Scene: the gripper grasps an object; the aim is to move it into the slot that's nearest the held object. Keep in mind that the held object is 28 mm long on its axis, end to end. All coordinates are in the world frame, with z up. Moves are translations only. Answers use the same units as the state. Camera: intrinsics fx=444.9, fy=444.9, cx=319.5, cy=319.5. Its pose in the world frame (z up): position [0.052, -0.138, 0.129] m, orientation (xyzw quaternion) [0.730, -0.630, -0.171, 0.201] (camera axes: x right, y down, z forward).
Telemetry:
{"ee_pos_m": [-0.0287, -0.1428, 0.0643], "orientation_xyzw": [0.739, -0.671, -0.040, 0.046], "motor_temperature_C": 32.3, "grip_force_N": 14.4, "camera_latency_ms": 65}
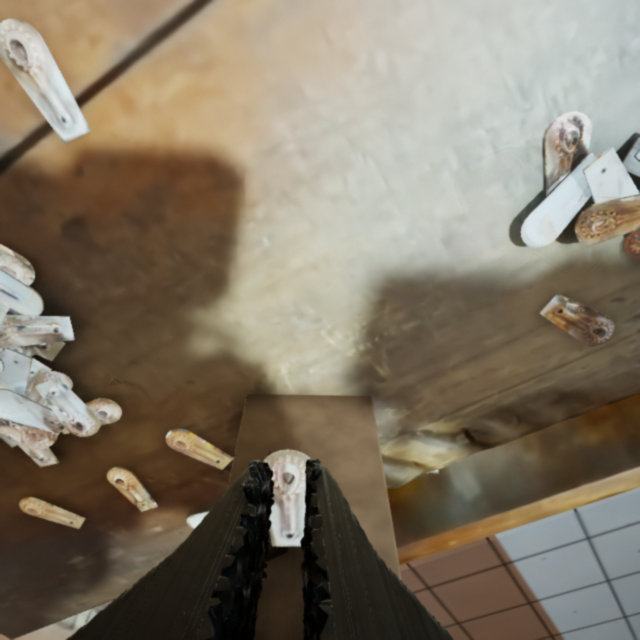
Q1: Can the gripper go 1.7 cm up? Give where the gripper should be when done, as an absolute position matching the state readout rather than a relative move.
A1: [-0.0287, -0.1428, 0.0813]
